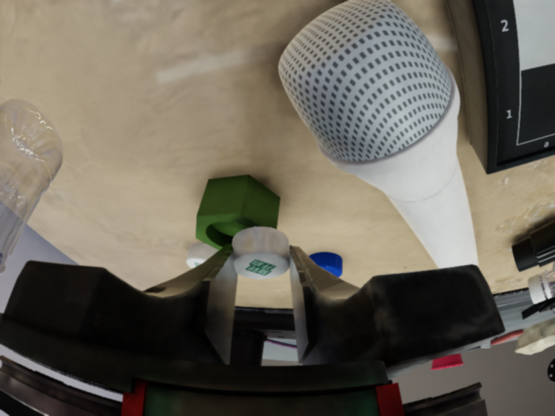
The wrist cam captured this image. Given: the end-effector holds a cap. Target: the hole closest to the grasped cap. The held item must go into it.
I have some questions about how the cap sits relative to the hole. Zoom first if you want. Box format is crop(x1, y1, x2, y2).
crop(190, 140, 360, 310)
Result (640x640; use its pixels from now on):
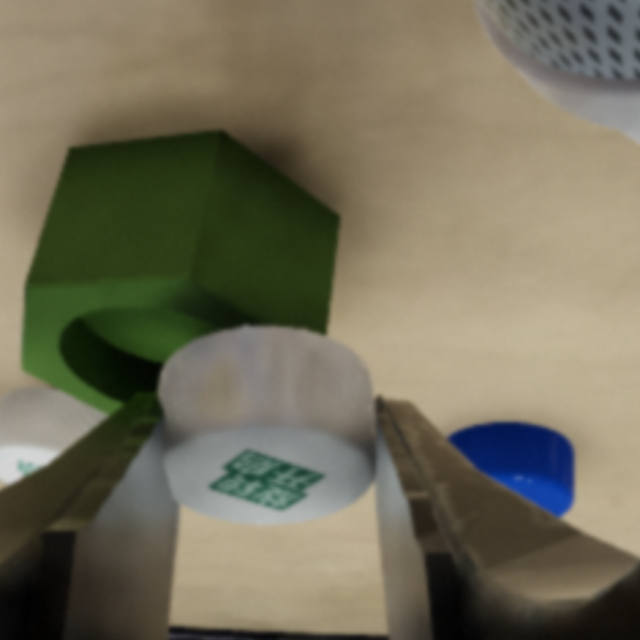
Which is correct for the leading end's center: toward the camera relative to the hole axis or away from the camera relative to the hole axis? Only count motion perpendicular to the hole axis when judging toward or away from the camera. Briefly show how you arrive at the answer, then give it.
Leading end at (266, 386), hole at (161, 366)
Gap along the axis ≈ 3.6 mm
Pushed straight in, it lands at (269, 364)
Its miss has a component of 21.2 px toward the camera
Scale that way ≈ 3.35 px/mm
Offset = 21.2 / 3.35 = 6.3 mm
=> toward
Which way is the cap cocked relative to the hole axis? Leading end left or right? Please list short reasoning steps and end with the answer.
Leading end at (266, 386)
10 mm back along its center line: (265, 447)
If it were straight, that would be at (256, 449)
The difference has a component of 8.5 px right
At about 7.32 px/mm, that's 8.5 / 7.32 = 1.2 mm
Its rear end leans asin(1.2 / 10) = 7° that way, so its leading end points left
=> left
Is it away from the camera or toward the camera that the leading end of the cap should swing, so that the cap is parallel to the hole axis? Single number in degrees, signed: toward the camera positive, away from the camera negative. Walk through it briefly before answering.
If it were straight, the cap would be seen about 61° from end-on
It's seen about 57° from end-on
Its rear end leans 61 - 57 = 4° toward the camera, so its leading end points away from the camera
=> 4
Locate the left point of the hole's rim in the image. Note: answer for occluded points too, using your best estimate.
(58, 346)
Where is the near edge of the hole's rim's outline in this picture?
(167, 310)
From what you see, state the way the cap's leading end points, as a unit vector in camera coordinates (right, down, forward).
[-0.03, -0.77, 0.64]
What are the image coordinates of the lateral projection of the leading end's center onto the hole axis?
(157, 387)
